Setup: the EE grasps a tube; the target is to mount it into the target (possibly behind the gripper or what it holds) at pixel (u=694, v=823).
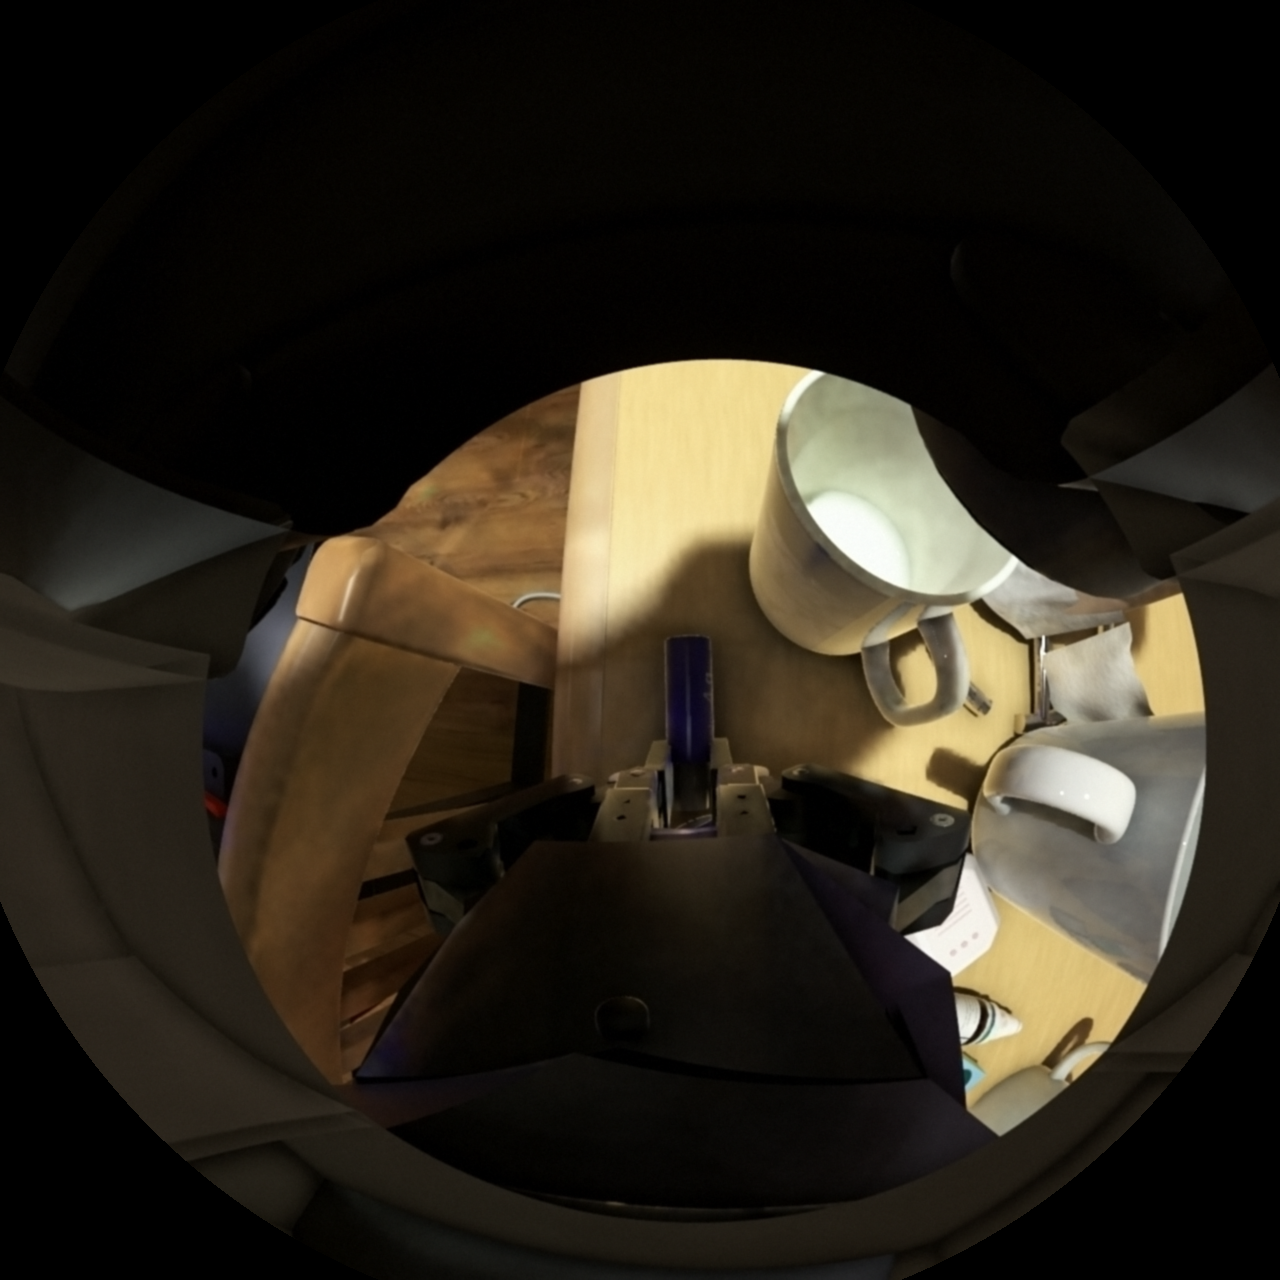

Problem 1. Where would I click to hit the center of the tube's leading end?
[691, 808]
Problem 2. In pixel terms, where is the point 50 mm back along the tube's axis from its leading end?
[689, 677]
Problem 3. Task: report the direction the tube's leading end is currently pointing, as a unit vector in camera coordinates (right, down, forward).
[0.01, 0.98, -0.19]
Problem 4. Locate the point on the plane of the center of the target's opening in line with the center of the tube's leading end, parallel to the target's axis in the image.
[698, 825]
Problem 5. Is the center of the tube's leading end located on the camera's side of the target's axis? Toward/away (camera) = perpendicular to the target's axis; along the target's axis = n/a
Yes
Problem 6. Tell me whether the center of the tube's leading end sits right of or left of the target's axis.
Right
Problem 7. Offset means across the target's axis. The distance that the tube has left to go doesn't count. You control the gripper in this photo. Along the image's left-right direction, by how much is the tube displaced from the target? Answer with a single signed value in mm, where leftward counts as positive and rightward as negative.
-1.2 mm
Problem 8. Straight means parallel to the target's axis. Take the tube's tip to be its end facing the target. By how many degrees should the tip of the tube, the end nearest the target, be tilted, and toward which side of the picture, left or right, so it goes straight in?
21° to the right
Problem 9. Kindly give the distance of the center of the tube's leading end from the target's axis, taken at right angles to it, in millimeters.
5.9 mm
